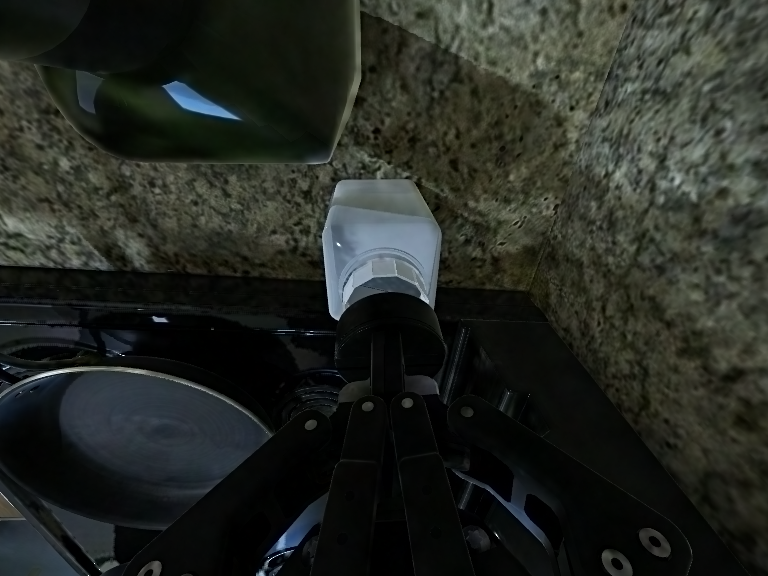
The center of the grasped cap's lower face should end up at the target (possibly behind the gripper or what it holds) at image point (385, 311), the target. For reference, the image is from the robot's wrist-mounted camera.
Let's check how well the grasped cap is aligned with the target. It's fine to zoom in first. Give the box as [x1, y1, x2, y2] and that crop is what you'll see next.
[290, 230, 470, 410]
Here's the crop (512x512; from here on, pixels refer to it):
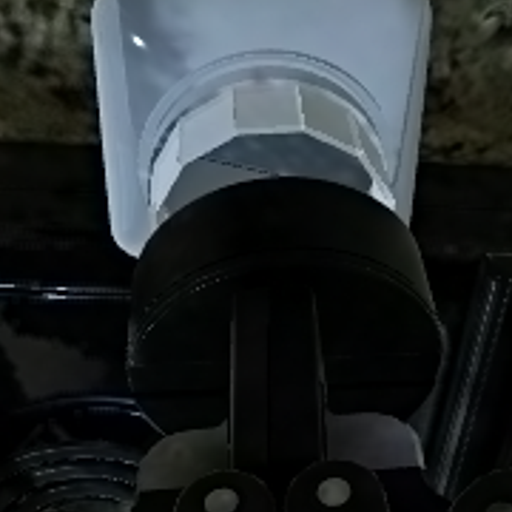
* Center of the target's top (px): x=272, y=232
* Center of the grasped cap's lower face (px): x=277, y=285
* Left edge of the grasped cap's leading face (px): x=133, y=300
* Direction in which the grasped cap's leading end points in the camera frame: [-0.07, -0.63, 0.77]
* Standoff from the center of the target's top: 10.3 mm
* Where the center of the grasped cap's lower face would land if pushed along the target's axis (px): x=274, y=253

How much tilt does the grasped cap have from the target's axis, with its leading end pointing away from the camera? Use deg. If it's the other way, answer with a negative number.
-8.1

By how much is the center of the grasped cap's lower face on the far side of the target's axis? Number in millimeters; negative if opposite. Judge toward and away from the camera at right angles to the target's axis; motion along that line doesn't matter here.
5.0
